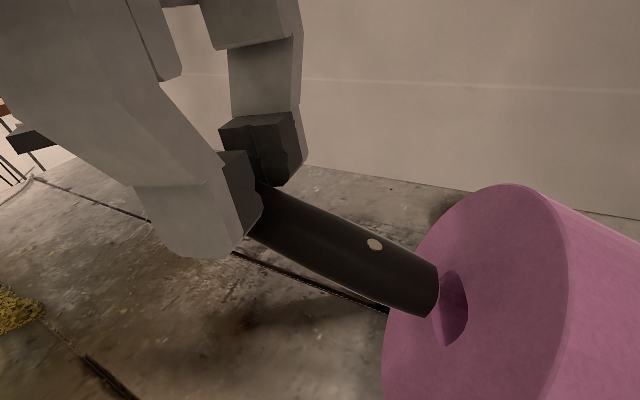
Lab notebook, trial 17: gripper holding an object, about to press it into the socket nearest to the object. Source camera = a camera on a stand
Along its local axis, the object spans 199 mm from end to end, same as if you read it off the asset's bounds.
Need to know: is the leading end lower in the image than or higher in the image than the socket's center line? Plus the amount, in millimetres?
higher, 1.1 mm

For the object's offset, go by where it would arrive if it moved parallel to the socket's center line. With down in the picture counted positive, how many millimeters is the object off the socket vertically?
-1.1 mm

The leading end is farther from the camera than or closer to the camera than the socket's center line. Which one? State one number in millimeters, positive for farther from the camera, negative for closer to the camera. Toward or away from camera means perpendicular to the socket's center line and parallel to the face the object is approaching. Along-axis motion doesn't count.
-2.1

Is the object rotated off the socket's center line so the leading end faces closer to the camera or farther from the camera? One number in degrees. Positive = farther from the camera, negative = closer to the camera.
-8

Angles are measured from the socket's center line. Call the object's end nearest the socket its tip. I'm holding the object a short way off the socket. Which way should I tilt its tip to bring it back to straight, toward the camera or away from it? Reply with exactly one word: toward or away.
away
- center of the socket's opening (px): (447, 305)
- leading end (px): (434, 295)
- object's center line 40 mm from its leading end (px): (293, 224)
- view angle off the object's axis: 71°
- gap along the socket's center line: 5.4 mm
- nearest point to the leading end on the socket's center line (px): (429, 297)
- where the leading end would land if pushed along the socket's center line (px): (453, 303)
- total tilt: 9°
